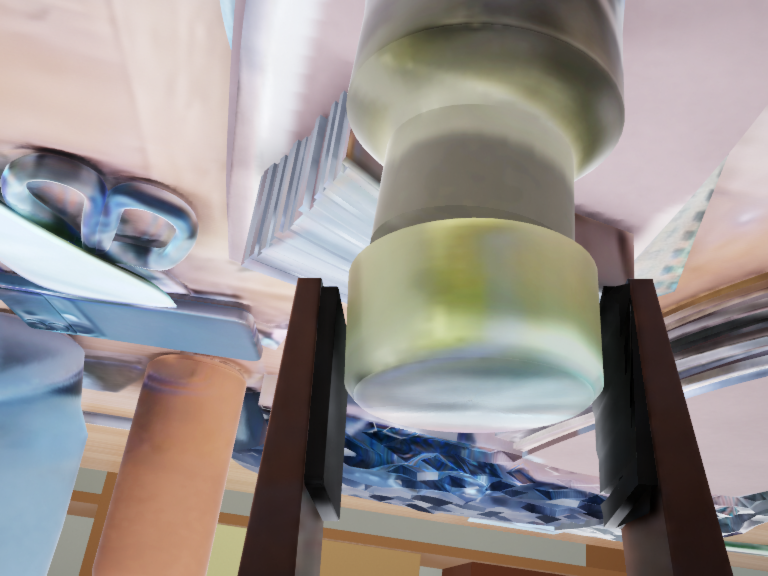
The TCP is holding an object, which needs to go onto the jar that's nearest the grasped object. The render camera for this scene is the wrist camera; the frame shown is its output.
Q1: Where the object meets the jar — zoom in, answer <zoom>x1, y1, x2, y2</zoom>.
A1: <zoom>230, 156, 650, 576</zoom>
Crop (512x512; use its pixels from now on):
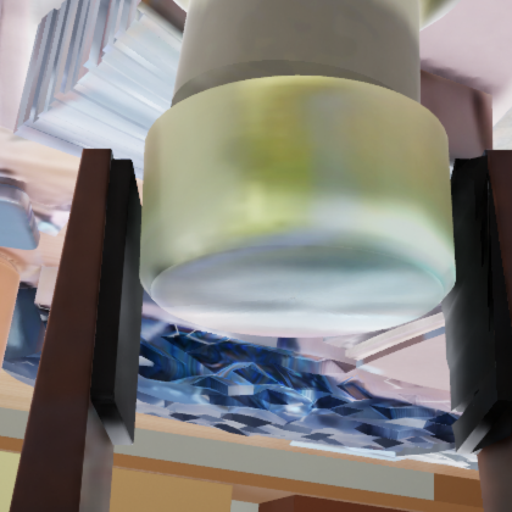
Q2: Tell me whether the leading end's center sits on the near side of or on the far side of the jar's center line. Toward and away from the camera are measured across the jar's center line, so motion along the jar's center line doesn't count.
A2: far side
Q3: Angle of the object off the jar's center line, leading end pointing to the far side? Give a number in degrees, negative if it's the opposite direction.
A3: 1
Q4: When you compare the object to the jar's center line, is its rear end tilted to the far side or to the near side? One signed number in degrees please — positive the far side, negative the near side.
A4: -1
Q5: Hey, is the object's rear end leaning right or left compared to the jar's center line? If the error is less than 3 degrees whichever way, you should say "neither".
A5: right
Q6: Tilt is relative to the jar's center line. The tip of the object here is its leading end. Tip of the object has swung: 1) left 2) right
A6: 1
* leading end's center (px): (293, 156)
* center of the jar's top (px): (292, 125)
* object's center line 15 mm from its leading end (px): (295, 246)
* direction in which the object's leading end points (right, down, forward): [0.03, -0.90, 0.44]
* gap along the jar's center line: 0.41 cm
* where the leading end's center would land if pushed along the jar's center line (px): (295, 133)
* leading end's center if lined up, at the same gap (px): (290, 148)
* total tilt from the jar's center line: 5 degrees
